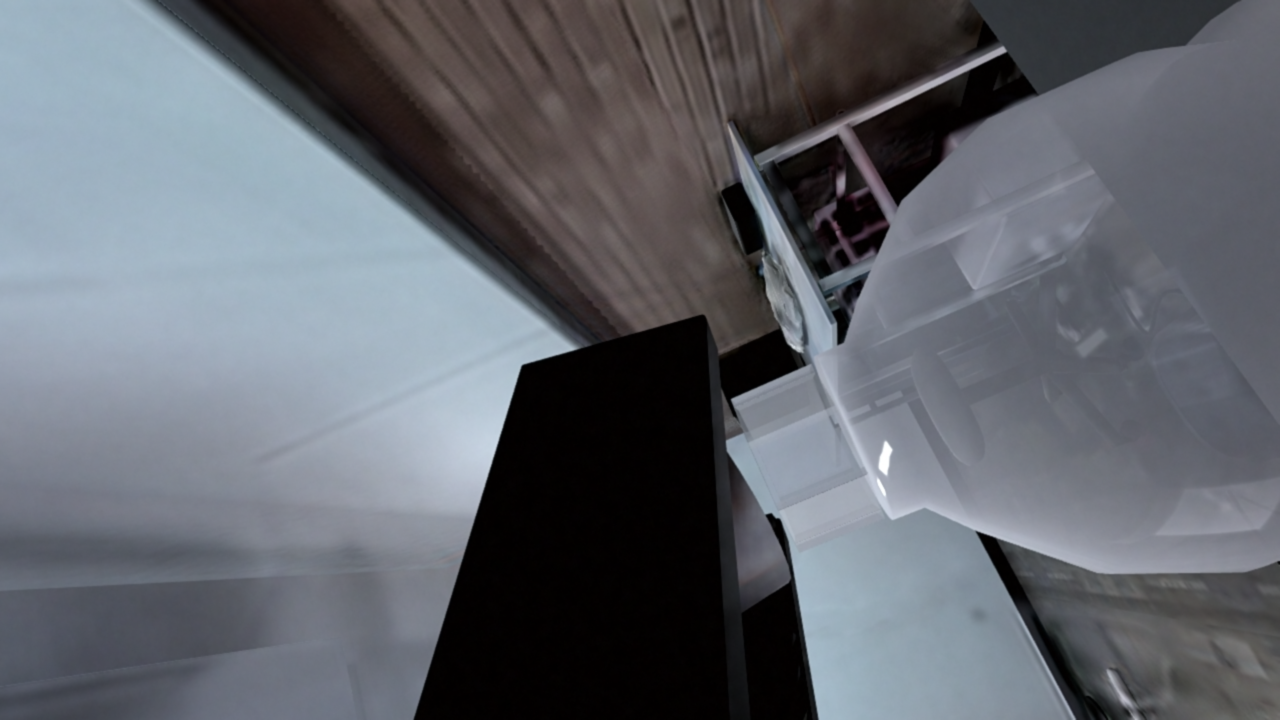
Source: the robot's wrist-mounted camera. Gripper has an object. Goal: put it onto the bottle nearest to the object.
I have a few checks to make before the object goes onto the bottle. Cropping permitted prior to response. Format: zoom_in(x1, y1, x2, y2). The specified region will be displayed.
zoom_in(570, 330, 930, 690)
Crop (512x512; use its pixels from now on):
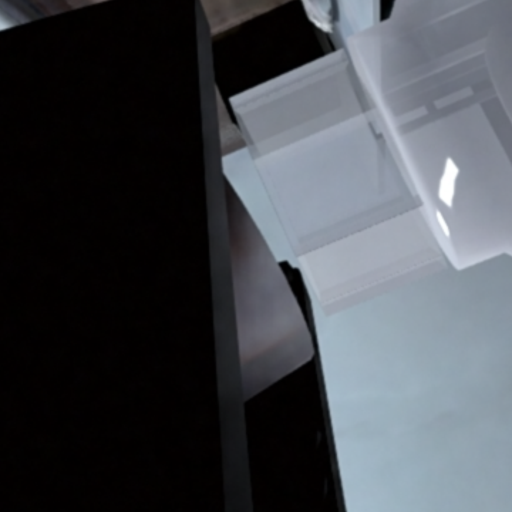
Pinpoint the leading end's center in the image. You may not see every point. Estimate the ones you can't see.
[228, 224]
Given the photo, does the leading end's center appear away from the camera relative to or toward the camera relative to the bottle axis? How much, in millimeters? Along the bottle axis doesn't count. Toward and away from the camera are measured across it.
Unclear from this view: probably between 7.0 mm toward and 8.0 mm away. A closer look or another angle would help.
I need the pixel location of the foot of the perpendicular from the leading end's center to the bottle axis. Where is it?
[231, 222]
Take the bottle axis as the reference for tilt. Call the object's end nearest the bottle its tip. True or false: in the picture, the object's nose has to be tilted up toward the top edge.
False
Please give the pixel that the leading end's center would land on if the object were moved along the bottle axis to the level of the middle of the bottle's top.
[276, 204]
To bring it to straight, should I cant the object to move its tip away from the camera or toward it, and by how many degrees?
Tip toward the camera, 14°
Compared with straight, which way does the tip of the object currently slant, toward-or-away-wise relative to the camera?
Away from the camera
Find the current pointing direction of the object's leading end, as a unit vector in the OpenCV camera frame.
[0.87, -0.48, 0.12]
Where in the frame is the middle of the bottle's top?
[277, 203]
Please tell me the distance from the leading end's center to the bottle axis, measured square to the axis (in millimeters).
4.2 mm
